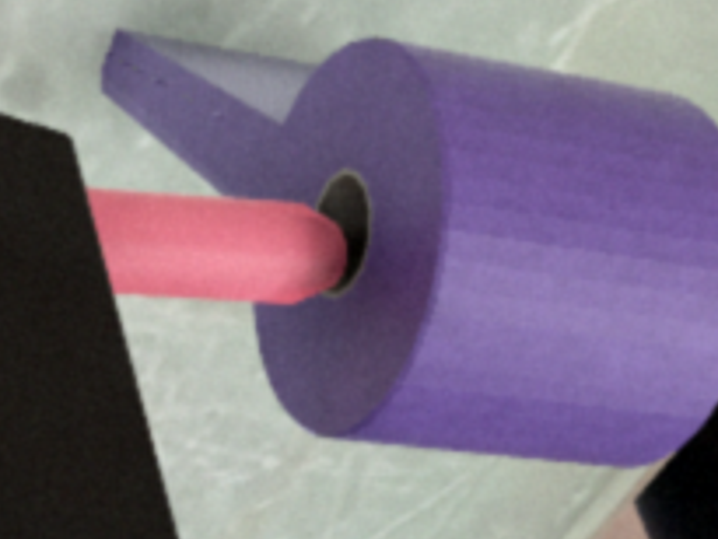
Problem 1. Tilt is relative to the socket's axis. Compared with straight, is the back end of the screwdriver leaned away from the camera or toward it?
Toward the camera
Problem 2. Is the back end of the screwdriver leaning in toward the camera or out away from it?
toward
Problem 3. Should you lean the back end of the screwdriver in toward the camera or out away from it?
away
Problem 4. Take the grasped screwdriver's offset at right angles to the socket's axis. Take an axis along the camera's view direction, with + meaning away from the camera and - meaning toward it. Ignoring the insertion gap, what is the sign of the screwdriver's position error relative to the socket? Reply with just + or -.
-
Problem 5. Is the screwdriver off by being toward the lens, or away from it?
Toward the lens, 2.6 mm.
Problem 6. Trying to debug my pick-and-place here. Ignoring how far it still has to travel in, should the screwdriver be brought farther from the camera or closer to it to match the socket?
Farther
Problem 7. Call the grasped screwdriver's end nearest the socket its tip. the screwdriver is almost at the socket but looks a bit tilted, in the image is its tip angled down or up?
its tip is angled up.
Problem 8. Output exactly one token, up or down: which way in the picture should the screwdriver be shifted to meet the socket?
up
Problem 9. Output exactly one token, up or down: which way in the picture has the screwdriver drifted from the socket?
down
